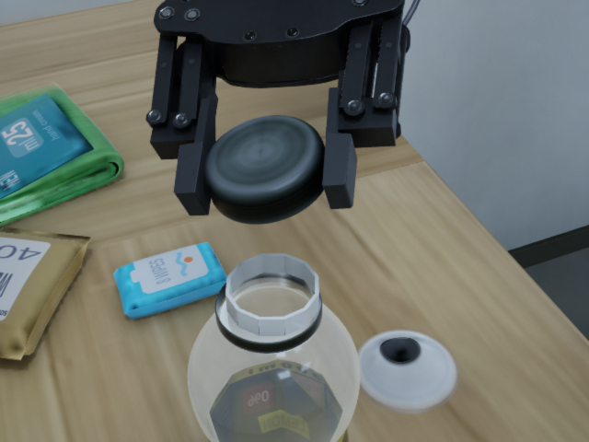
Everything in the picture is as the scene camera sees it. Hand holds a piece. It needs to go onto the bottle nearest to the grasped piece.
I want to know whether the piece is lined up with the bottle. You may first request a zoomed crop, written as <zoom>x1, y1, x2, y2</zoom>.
<zoom>120, 90, 380, 350</zoom>
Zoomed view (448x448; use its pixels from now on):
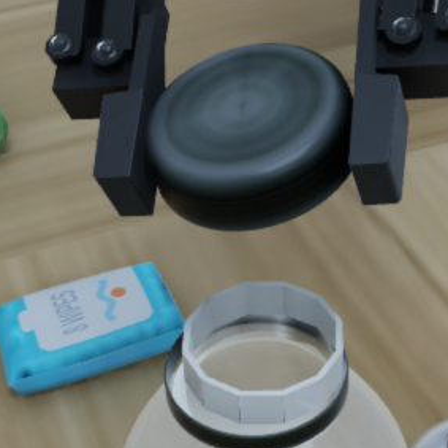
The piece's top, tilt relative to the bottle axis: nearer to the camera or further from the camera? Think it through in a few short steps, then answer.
Lower end at (259, 154)
10 mm back along its center line: (246, 117)
If it were straight, that would be at (257, 112)
The difference has a component of 2.8 px nearer to the camera
At about 3.08 px/mm, that's 2.8 / 3.08 = 0.9 mm
Its top leans asin(0.9 / 10) = 5° that way, so its lower end points further from the camera
=> Nearer
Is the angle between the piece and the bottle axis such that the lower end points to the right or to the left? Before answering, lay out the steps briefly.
Lower end at (259, 154)
10 mm back along its center line: (246, 117)
If it were straight, that would be at (257, 112)
The difference has a component of 11.6 px to the left
At about 5.24 px/mm, that's 11.6 / 5.24 = 2.2 mm
Its top leans asin(2.2 / 10) = 13° that way, so its lower end points to the right
=> Right
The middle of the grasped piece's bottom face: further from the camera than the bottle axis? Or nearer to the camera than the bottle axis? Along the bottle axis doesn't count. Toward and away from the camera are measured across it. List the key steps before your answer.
Lower end at (259, 154), bottle at (262, 336)
Gap along the axis ≈ 47.4 mm
Pushed straight on, it lands at (266, 327)
Its miss has a component of 8.8 px further from the camera
Scale that way ≈ 3.26 px/mm
Offset = 8.8 / 3.26 = 2.7 mm
=> Further
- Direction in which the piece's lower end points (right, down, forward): [0.23, 0.67, 0.71]
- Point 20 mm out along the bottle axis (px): (259, 267)
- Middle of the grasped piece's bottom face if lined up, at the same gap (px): (254, 162)
